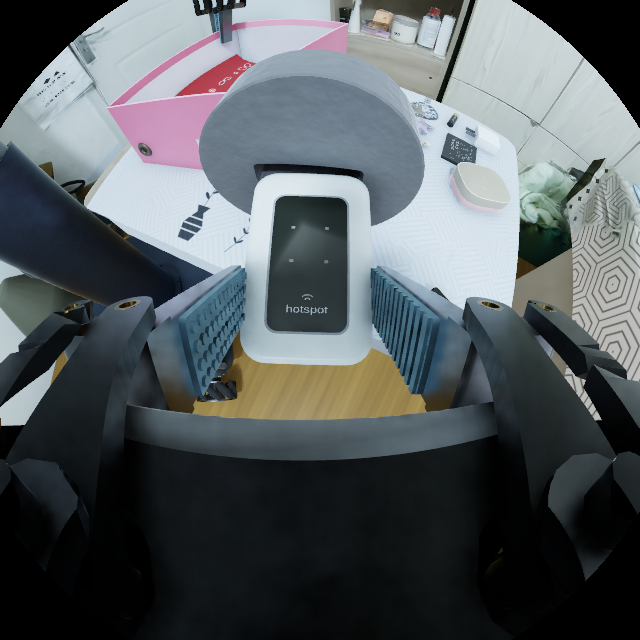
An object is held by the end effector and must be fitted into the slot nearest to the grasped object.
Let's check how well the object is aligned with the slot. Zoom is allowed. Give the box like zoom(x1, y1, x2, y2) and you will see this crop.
zoom(160, 80, 470, 390)
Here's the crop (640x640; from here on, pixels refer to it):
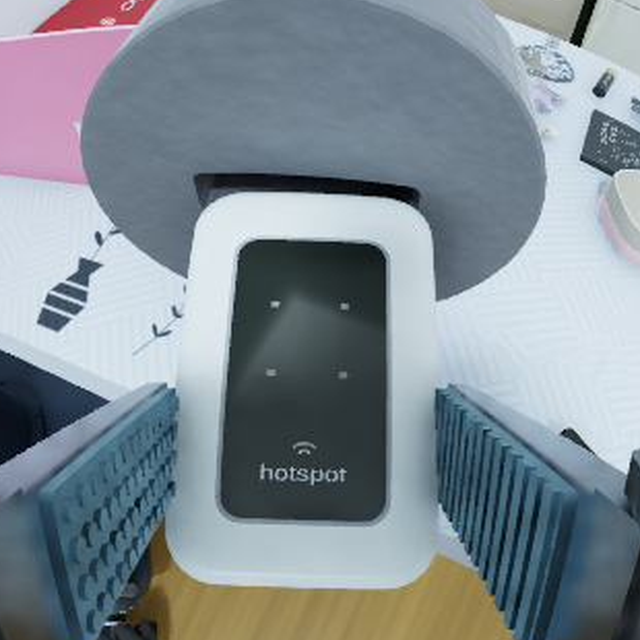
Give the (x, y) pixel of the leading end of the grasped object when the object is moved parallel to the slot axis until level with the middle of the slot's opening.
(316,198)
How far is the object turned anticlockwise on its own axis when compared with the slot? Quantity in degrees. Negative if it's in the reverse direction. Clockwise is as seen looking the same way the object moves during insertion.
-3
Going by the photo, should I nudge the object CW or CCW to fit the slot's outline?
Nudge it 3° CCW.
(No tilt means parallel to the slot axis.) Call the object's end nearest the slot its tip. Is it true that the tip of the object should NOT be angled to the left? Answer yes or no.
yes
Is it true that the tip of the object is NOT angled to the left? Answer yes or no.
no
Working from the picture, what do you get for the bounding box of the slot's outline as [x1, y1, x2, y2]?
[190, 172, 422, 229]
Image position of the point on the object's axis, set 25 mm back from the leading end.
(310,289)
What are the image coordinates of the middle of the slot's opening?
(305,197)
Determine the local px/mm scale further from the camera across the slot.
2.6
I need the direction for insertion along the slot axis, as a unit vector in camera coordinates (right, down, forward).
[0.12, -0.97, 0.21]
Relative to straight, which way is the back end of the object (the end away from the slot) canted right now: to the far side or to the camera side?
Far side
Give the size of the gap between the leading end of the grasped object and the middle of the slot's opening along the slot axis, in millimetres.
3
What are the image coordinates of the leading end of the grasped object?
(314,205)
